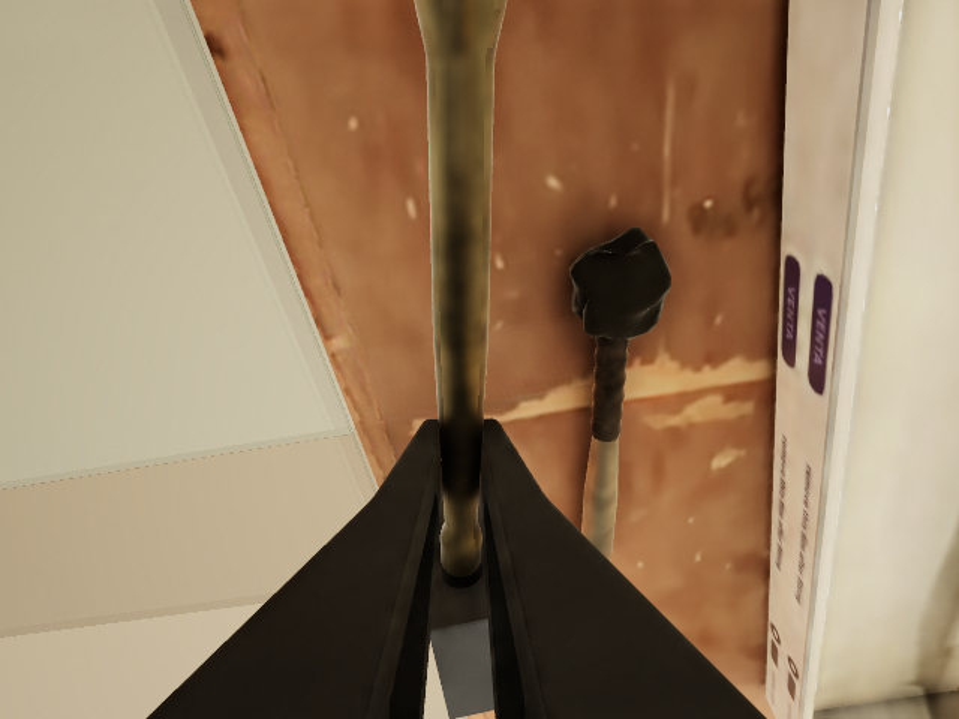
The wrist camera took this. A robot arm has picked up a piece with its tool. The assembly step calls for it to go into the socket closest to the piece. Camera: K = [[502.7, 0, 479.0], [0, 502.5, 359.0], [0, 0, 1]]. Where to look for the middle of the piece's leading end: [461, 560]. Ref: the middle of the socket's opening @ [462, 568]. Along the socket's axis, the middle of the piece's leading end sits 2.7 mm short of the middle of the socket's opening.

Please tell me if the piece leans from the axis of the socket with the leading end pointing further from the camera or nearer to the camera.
further
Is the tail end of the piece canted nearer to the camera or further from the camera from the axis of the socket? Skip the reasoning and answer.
nearer
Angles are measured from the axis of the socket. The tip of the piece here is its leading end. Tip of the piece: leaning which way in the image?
Left
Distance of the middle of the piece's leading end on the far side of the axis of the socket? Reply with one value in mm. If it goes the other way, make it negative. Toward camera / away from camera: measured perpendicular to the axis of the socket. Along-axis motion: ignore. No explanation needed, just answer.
0
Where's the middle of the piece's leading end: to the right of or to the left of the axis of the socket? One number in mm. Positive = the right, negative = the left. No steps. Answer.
0
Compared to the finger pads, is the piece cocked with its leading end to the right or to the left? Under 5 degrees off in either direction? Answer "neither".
neither
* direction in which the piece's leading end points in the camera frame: [-0.02, 0.84, 0.54]
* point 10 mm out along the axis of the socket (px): [457, 541]
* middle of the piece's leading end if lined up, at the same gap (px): [460, 561]
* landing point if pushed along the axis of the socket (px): [462, 567]
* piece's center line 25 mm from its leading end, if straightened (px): [448, 486]
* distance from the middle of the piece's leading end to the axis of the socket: 0 mm
